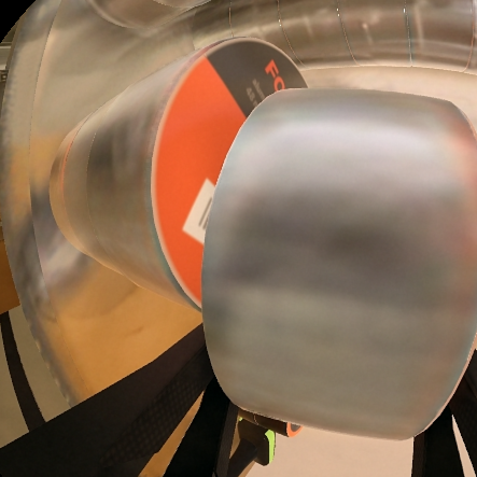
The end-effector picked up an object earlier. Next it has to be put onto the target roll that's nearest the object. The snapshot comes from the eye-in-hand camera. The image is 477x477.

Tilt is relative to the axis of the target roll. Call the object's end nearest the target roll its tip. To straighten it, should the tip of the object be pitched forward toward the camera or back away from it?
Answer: The tip should be pitched back away from the camera.

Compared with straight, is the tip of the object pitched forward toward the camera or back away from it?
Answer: The tip is pitched forward toward the camera.

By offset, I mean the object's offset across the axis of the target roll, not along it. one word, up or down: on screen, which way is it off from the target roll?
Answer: down

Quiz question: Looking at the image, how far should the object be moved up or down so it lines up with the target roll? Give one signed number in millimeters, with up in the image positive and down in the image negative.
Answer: +30.4 mm

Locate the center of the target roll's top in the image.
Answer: (275, 180)

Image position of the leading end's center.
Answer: (292, 252)

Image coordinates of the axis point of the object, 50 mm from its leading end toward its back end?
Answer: (412, 269)

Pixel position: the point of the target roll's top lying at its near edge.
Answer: (152, 144)

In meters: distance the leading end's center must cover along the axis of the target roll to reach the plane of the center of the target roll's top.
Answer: 0.0135 m

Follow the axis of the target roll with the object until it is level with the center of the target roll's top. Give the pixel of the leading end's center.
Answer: (264, 248)
